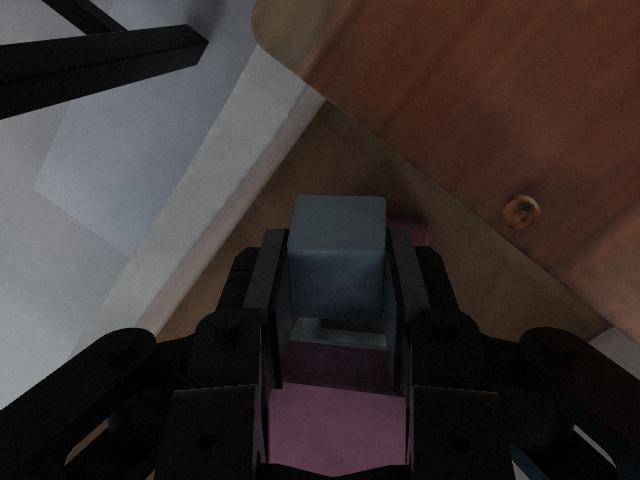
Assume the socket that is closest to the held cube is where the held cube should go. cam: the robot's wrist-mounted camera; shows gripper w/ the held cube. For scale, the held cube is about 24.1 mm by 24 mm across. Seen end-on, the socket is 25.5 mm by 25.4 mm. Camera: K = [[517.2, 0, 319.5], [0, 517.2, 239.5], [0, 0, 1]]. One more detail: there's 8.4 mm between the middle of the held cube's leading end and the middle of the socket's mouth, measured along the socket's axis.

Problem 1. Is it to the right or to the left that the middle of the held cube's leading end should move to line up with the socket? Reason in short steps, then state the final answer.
Leading end at [339, 289], socket at [350, 315]
Gap along the axis ≈ 8.4 mm
Pushed straight in, it lands at [340, 314]
Its miss has a component of 10.2 px to the left
Scale that way ≈ 3.47 px/mm
Offset = 10.2 / 3.47 = 2.9 mm
So: right
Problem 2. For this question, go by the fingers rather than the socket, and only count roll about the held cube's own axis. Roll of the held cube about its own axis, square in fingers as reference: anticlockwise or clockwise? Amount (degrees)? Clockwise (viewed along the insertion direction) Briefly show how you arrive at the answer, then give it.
Across its leading end, its midline runs from [297, 287] to [382, 290]
Square in the fingers, that would run from [297, 289] to [382, 288]
So it's rolled about 4° clockwise
So: 4° clockwise
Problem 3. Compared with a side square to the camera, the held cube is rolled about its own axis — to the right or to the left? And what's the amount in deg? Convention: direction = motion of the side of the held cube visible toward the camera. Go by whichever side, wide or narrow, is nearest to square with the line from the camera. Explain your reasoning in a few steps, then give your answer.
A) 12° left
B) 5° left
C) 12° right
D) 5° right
Across its leading end, its midline runs from [297, 287] to [382, 290]
Square to the camera, that would run from [297, 289] to [382, 288]
So it's rolled about 5° to the left
So: B
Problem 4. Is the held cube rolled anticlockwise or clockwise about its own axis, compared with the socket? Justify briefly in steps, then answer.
Across its leading end, its midline runs from [297, 287] to [382, 290]
Matched to the socket, that would run from [298, 283] to [381, 294]
So it's rolled about 7° anticlockwise
So: anticlockwise
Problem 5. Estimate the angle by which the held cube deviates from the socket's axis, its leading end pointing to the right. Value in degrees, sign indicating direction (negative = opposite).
-1
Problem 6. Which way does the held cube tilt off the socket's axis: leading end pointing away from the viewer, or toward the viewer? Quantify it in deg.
14° away
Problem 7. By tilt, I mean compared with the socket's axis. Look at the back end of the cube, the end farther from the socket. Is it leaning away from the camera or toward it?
Toward it
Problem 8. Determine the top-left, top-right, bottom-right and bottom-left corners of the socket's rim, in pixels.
[317, 289], [398, 296], [389, 346], [295, 336]
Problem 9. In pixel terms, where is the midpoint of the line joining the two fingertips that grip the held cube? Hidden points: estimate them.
[337, 272]
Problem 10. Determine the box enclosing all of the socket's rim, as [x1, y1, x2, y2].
[295, 289, 398, 346]
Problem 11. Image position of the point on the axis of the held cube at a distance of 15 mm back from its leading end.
[338, 248]
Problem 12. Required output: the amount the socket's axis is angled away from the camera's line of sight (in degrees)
57
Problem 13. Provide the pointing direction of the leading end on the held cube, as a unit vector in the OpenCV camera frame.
[0.04, 0.78, 0.62]
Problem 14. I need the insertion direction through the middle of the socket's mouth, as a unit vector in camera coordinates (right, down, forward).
[0.04, 0.91, 0.42]
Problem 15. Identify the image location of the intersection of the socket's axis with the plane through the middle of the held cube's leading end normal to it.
[349, 290]
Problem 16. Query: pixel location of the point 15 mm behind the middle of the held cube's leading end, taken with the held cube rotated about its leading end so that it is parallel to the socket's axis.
[338, 241]
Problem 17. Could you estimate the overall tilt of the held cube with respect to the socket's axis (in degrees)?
14
